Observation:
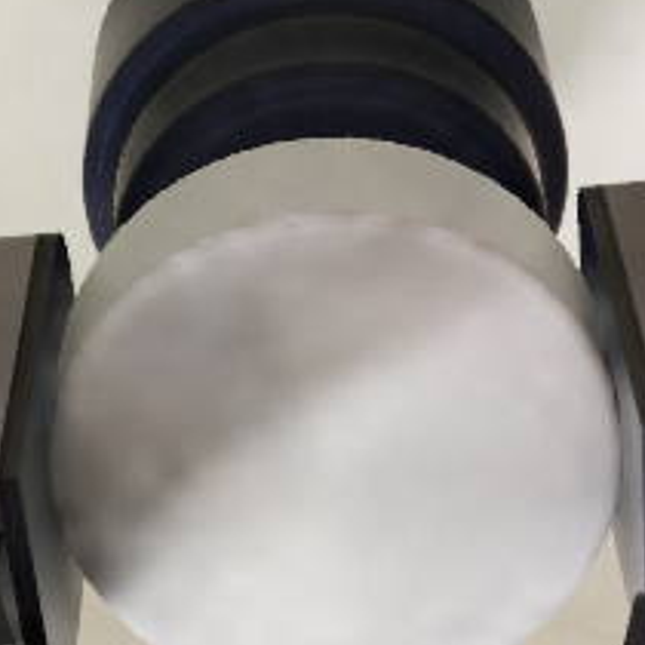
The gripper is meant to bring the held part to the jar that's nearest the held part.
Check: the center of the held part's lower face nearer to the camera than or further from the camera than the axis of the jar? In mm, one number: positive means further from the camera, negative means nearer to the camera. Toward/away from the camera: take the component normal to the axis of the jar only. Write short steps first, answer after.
Leading end at [332, 383], jar at [332, 270]
Gap along the axis ≈ 15.3 mm
Pushed straight on, it lands at [324, 273]
Its miss has a component of 2.5 px further from the camera
Scale that way ≈ 10.88 px/mm
Offset = 2.5 / 10.88 = 0.2 mm
So: 0.2

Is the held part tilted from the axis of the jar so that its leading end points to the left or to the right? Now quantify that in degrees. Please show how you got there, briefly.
Leading end at [332, 383]
10 mm back along its center line: [335, 453]
If it were straight, that would be at [338, 463]
The difference has a component of 1.8 px to the left
At about 14.25 px/mm, that's 1.8 / 14.25 = 0.1 mm
Its back end leans asin(0.1 / 10) = 1° that way, so its leading end points to the right
So: Right, 1°

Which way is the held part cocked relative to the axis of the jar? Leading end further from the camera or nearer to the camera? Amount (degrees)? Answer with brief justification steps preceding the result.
Leading end at [332, 383]
10 mm back along its center line: [335, 453]
If it were straight, that would be at [338, 463]
The difference has a component of 9.3 px nearer to the camera
At about 11.54 px/mm, that's 9.3 / 11.54 = 0.8 mm
Its back end leans asin(0.8 / 10) = 5° that way, so its leading end points further from the camera
So: Further, 5°

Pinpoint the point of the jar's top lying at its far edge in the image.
[345, 447]

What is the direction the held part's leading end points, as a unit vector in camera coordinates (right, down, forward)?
[-0.01, -0.49, 0.87]
